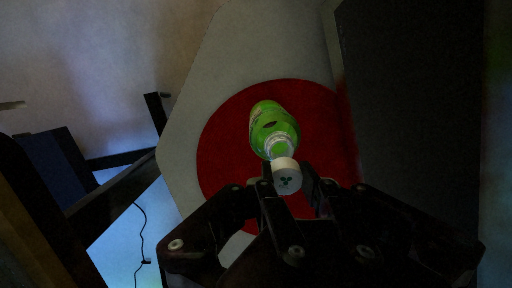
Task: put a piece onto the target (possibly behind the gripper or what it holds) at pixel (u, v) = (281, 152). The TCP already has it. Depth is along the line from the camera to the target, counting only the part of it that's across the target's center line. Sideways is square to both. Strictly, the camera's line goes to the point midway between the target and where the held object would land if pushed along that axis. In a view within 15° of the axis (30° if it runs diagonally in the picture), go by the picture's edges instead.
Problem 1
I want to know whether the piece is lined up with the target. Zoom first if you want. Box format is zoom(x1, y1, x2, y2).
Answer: zoom(230, 110, 330, 210)
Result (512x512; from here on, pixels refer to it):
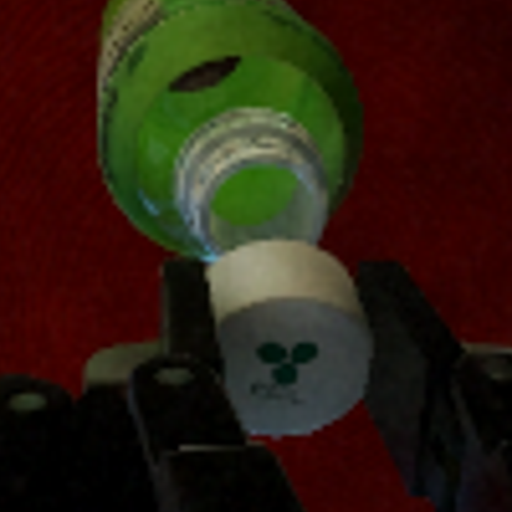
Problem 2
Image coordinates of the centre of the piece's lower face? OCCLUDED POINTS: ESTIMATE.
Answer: (271, 308)
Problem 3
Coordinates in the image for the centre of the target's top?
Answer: (262, 216)
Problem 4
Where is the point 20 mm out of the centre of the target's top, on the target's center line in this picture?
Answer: (279, 255)
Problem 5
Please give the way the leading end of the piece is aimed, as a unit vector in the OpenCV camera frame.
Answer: [-0.02, -0.47, 0.88]
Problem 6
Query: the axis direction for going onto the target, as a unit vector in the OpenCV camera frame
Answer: [-0.02, -0.31, 0.95]
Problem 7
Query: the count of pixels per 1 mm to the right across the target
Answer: 5.2
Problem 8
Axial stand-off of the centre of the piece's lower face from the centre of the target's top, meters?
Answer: Hard to tell at this size: roughly 0.0060 to 0.0260 m. A closer look would help.
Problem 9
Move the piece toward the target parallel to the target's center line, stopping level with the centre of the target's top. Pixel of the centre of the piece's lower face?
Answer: (256, 264)
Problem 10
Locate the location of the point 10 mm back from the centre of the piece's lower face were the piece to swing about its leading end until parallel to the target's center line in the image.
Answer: (280, 333)
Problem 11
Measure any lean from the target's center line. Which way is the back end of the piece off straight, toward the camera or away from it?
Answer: Away from the camera, by 9°.
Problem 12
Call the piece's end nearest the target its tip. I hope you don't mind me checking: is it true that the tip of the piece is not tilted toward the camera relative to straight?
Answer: No
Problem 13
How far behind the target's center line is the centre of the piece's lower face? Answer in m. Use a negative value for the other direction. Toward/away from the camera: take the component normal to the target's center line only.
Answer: +0.0091
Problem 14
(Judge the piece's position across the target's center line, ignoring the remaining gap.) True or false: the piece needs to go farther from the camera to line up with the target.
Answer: False
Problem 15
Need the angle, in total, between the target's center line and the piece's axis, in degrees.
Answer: 10
